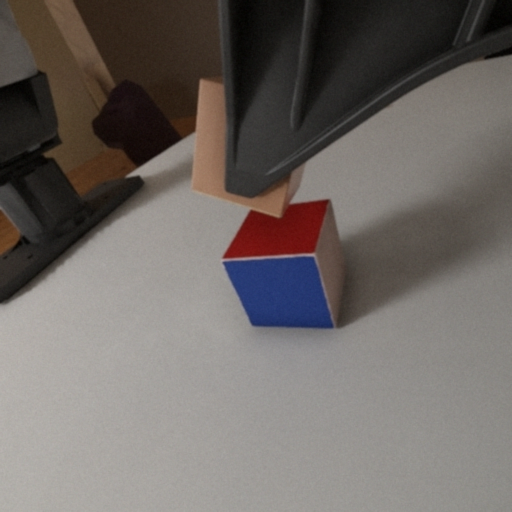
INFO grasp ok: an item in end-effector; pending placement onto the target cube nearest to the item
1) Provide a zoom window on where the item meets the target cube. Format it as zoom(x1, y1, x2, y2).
zoom(170, 80, 400, 310)
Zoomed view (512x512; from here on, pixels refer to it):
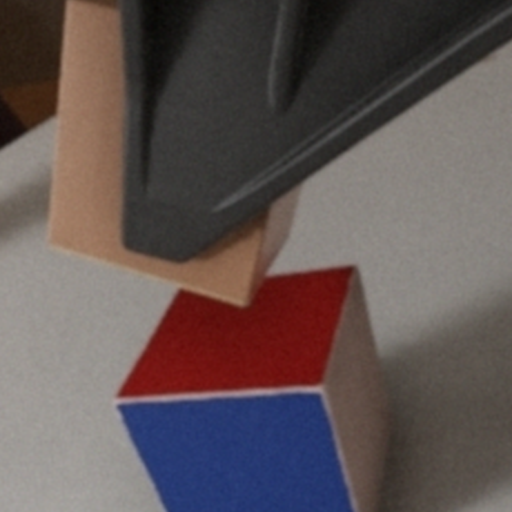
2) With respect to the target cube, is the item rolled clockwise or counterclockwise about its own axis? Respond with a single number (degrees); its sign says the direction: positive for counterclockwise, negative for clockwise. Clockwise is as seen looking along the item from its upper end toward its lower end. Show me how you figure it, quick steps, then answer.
Across its lower end, its midline runs from (88, 219) to (272, 273)
Matched to the target cube, that would run from (89, 219) to (272, 274)
So it's rolled about 1° counterclockwise
Answer: 1
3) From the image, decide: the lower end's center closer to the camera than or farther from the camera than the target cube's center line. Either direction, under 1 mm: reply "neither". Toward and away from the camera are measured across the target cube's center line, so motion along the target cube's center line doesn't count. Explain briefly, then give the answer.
Lower end at (178, 246), target cube at (239, 328)
Gap along the axis ≈ 13.3 mm
Pushed straight on, it lands at (198, 302)
Its miss has a component of 38.7 px farther from the camera
Scale that way ≈ 2.4 px/mm
Offset = 38.7 / 2.4 = 16.1 mm
Answer: Farther
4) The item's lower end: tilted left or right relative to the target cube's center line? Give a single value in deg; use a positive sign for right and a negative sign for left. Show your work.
Lower end at (178, 246)
10 mm back along its center line: (187, 198)
If it were straight, that would be at (162, 200)
The difference has a component of 24.5 px right
At about 5.19 px/mm, that's 24.5 / 5.19 = 4.7 mm
Its upper end leans asin(4.7 / 10) = 28° that way, so its lower end points left
Answer: -28
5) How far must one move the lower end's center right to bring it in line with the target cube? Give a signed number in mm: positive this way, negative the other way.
5.9
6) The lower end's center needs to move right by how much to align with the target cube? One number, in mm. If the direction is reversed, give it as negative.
5.9
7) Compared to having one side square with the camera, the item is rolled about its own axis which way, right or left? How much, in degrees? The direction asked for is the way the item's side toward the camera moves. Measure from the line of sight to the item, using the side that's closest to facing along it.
Left, 14 degrees
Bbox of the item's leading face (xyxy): [45, 194, 291, 312]
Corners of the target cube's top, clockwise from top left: (177, 285), (359, 261), (325, 388), (109, 401)
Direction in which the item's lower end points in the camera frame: [-0.18, 0.83, 0.54]
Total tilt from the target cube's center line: 28 degrees
